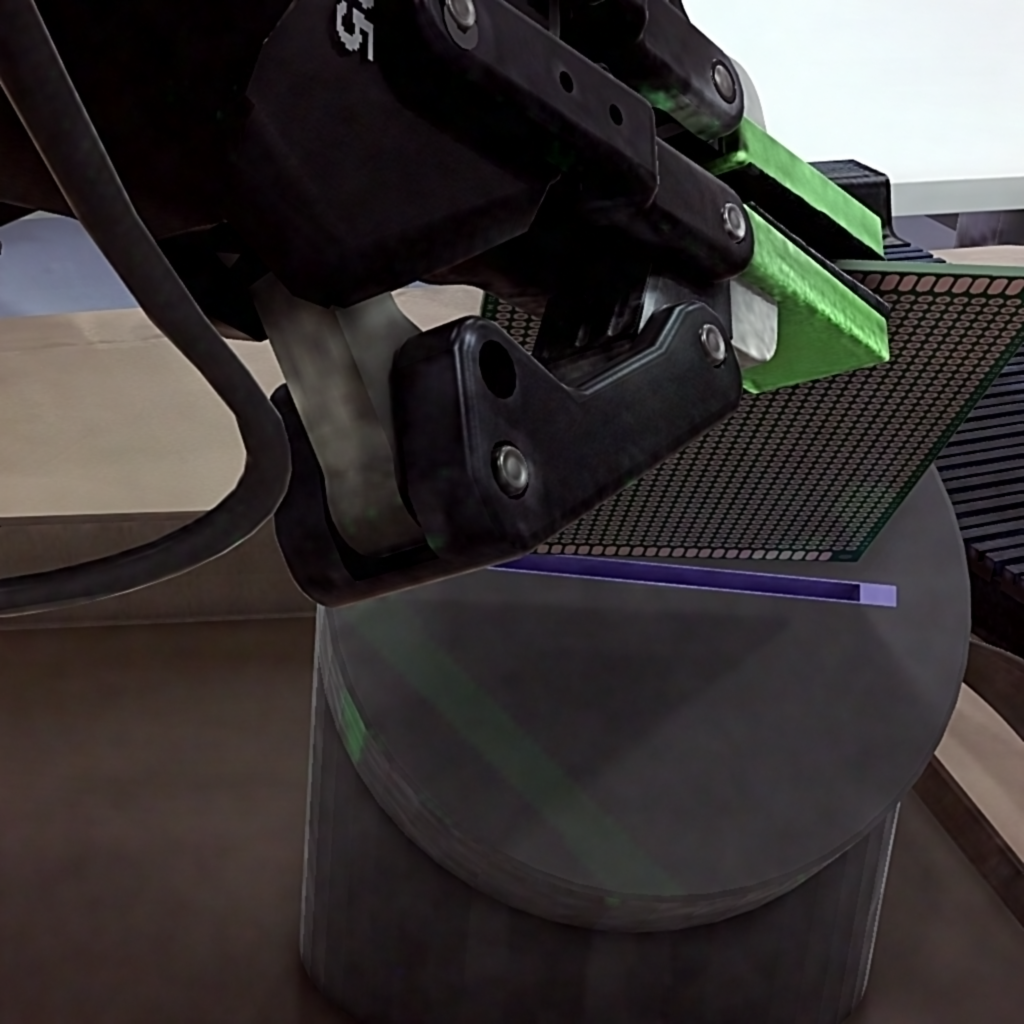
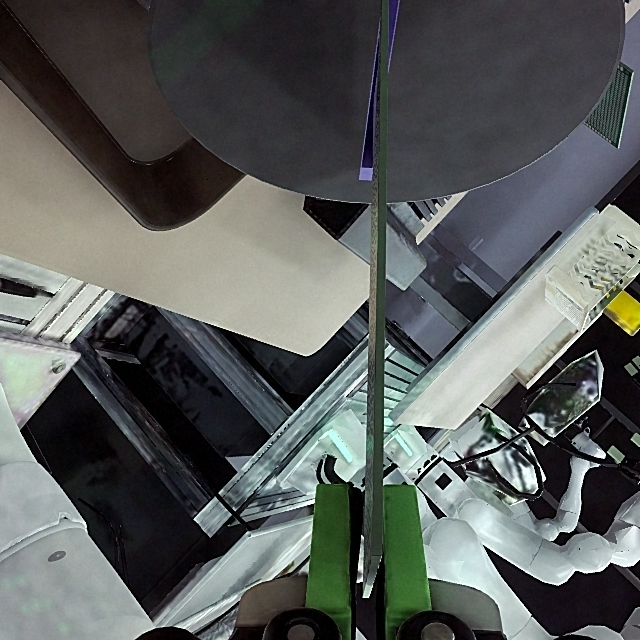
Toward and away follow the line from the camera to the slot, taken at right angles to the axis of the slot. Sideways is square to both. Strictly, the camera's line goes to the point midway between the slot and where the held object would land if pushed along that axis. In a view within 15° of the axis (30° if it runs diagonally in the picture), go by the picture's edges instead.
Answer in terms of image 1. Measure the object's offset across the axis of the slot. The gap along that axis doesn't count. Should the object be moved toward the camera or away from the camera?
away from the camera
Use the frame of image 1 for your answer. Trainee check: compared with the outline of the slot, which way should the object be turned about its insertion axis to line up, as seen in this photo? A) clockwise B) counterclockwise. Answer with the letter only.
A
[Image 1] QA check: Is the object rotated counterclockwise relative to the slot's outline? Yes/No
Yes
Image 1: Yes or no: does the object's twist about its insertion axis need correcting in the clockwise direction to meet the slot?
Yes
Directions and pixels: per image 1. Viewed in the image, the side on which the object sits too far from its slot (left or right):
Left
